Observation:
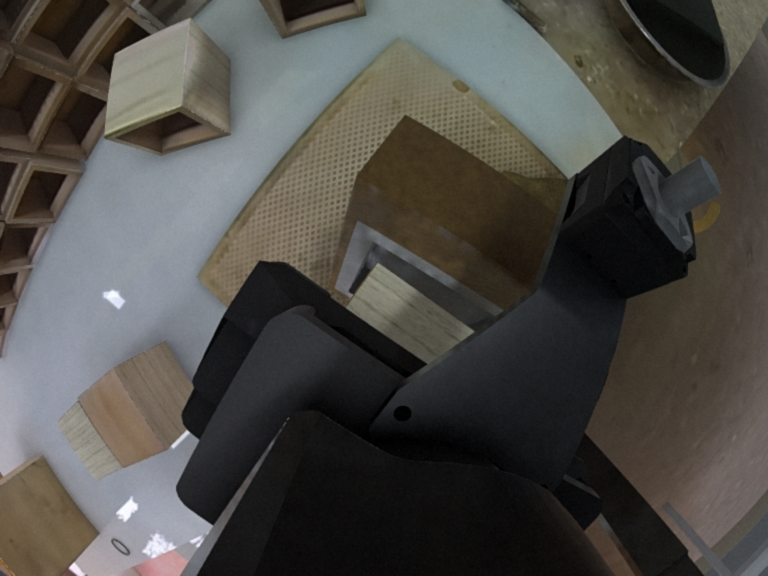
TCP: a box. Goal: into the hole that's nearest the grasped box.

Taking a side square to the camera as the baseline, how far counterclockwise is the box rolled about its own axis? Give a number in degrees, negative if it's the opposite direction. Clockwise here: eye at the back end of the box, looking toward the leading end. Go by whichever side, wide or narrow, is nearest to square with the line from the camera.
-12.5
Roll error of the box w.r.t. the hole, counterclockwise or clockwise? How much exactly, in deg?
clockwise, 0.7 degrees
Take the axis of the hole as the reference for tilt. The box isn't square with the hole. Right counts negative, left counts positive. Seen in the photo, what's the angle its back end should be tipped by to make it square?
-3.5°
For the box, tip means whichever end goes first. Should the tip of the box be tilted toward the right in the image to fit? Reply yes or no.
no
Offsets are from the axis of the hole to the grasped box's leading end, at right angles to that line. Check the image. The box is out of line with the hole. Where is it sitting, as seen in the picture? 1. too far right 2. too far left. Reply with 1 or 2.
1
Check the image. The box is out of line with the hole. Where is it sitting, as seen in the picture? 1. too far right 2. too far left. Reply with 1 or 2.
1
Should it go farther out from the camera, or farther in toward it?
Farther in toward the camera, 4.0 mm.
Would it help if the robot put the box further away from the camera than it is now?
No
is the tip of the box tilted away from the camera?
yes
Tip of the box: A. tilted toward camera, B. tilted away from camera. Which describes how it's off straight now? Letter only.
B
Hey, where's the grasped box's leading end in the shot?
(418, 332)
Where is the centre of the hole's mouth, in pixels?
(422, 310)
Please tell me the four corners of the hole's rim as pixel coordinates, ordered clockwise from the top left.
(372, 241), (524, 335), (452, 353), (348, 291)
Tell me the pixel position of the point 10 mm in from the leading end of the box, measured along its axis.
(410, 346)
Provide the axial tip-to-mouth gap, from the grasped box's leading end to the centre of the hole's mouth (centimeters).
1.15 cm
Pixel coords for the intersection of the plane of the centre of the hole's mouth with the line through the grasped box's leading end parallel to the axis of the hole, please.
(427, 315)
